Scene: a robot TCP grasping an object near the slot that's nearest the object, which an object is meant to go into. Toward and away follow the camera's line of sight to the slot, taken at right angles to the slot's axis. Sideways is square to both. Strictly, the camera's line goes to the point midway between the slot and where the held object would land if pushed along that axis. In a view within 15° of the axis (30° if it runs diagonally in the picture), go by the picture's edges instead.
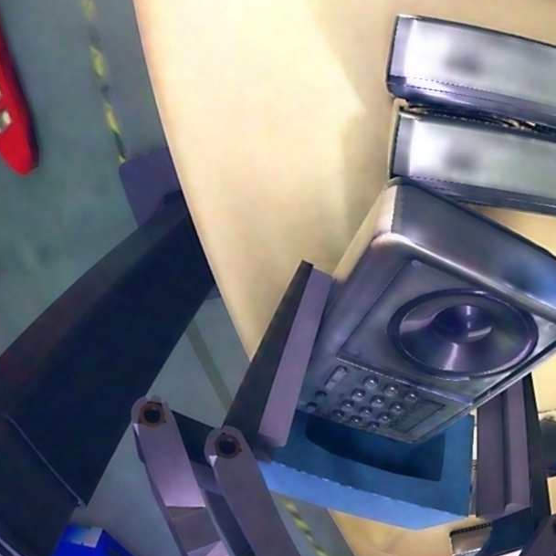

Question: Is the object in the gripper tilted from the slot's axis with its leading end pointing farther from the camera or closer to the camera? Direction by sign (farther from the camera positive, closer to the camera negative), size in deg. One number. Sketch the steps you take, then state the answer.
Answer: If it were straight, the object would be seen about 32° from end-on
It's seen about 31° from end-on
Its rear end leans 32 - 31 = 1° closer to the camera, so its leading end points farther from the camera
Final answer: 1
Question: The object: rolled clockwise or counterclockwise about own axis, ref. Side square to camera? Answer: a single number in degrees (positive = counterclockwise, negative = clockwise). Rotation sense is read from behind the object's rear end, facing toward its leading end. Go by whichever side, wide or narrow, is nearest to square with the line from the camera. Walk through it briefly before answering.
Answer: Across its leading end, its midline runs from (287, 377) to (413, 420)
Square to the camera, that would run from (304, 352) to (402, 448)
So it's rolled about 30° counterclockwise
Final answer: 30
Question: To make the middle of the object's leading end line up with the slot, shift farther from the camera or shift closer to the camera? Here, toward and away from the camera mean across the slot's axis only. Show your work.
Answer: Leading end at (352, 400), slot at (380, 435)
Gap along the axis ≈ 7.7 mm
Pushed straight in, it lands at (346, 406)
Its miss has a component of 9.1 px closer to the camera
Scale that way ≈ 1.79 px/mm
Offset = 9.1 / 1.79 = 5.1 mm
Final answer: Farther
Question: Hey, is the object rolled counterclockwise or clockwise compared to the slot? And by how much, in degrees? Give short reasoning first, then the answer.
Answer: Across its leading end, its midline runs from (287, 377) to (413, 420)
Matched to the slot, that would run from (287, 376) to (413, 422)
So it's rolled about 2° counterclockwise
Final answer: Counterclockwise, 2 degrees
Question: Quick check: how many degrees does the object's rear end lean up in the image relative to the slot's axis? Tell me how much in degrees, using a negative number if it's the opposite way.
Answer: 2
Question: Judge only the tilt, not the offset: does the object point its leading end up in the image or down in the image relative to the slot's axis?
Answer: Down
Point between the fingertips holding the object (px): (414, 309)
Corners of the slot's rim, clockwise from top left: (318, 379), (446, 427), (441, 486), (301, 442)
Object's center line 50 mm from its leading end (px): (401, 350)
